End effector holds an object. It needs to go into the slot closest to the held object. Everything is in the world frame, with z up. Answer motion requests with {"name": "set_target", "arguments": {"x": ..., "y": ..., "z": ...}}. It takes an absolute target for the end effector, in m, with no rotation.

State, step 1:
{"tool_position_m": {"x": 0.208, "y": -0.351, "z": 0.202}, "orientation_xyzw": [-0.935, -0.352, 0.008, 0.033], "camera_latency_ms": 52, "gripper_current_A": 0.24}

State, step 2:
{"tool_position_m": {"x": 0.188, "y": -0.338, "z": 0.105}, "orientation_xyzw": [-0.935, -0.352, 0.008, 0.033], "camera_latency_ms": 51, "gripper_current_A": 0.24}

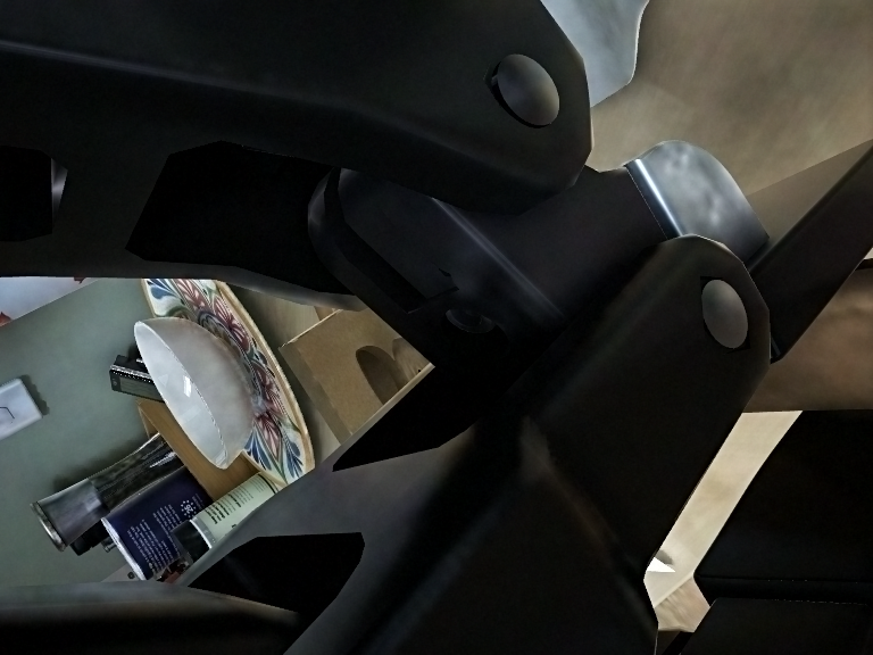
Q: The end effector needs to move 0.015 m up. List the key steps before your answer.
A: Now at {"x": 0.188, "y": -0.338, "z": 0.105}
Move by {"x": 0.000, "y": 0.000, "z": 0.015}
x: 0.188 + 0.000 = 0.188
y: -0.338 + 0.000 = -0.338
z: 0.105 + 0.015 = 0.120
Final answer: {"name": "set_target", "arguments": {"x": 0.188, "y": -0.338, "z": 0.120}}
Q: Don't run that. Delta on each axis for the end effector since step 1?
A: {"x": -0.020, "y": 0.013, "z": -0.097}
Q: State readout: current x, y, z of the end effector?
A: {"x": 0.188, "y": -0.338, "z": 0.105}
